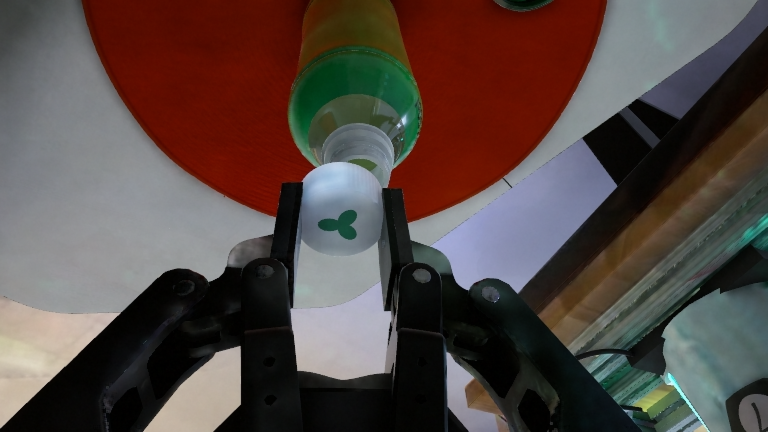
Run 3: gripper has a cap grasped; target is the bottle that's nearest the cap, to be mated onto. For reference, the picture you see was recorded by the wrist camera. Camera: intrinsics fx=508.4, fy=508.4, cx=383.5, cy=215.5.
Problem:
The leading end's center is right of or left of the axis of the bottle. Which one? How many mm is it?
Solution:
Left, 7.5 mm

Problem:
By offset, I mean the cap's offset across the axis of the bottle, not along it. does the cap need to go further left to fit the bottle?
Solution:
no

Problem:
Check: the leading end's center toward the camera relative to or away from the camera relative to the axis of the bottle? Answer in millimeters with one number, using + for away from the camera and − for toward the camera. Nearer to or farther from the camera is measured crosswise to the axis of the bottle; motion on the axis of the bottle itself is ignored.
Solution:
-12.5

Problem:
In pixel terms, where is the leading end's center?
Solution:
[340, 196]

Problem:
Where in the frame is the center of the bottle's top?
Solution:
[359, 180]

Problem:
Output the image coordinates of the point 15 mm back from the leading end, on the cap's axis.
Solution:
[340, 222]

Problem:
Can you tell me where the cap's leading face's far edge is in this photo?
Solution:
[342, 229]

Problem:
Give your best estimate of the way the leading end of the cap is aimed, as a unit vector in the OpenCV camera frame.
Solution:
[-0.07, -0.61, 0.79]

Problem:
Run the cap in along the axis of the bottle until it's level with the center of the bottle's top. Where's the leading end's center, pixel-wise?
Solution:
[340, 154]
